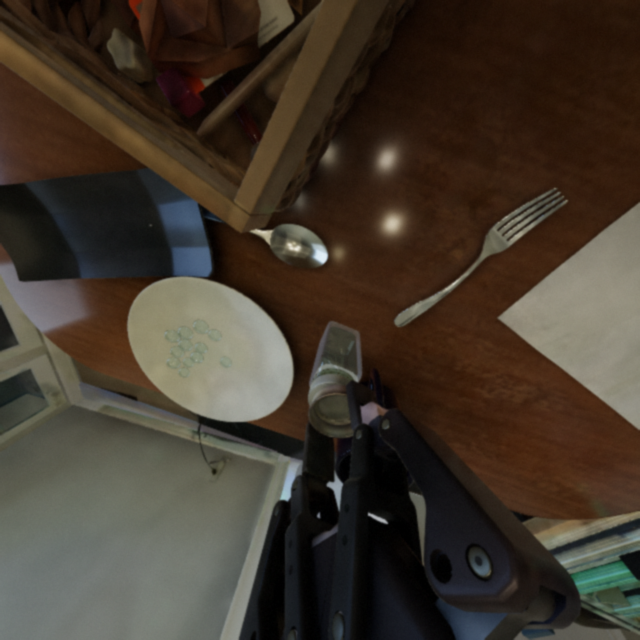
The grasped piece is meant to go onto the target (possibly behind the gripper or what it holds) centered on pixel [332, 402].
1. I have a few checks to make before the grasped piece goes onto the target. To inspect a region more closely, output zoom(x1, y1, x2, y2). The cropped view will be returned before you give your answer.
zoom(270, 340, 400, 470)
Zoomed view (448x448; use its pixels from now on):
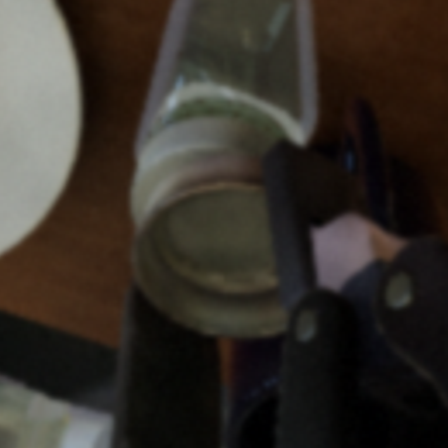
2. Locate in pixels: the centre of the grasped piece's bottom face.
[235, 225]
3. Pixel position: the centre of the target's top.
[214, 215]
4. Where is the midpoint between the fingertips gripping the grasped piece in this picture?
[236, 229]
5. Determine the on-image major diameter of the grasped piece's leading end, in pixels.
183 px
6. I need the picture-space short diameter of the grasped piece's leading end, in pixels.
139 px
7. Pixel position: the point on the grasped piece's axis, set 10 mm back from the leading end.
[235, 261]
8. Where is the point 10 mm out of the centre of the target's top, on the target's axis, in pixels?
[210, 249]
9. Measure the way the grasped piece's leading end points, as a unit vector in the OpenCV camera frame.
[0.08, -0.39, 0.92]
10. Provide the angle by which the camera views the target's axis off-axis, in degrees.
46.4 degrees
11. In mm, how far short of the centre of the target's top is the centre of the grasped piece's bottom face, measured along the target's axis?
6.3 mm
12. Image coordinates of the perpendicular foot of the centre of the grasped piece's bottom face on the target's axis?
[211, 236]
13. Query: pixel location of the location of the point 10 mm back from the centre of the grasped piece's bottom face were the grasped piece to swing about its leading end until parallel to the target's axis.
[232, 262]
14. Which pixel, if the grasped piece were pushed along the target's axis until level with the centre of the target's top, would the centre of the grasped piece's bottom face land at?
[237, 203]
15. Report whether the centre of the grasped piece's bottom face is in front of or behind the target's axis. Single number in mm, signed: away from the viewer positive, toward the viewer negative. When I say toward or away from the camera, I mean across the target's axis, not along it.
-4.4
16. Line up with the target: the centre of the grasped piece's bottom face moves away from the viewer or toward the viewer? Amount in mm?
away, 4.4 mm
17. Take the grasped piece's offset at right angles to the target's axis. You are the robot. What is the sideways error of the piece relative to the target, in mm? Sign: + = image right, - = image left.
+5.0 mm
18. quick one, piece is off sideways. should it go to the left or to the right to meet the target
to the left
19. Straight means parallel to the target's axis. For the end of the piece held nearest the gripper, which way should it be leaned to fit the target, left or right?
left
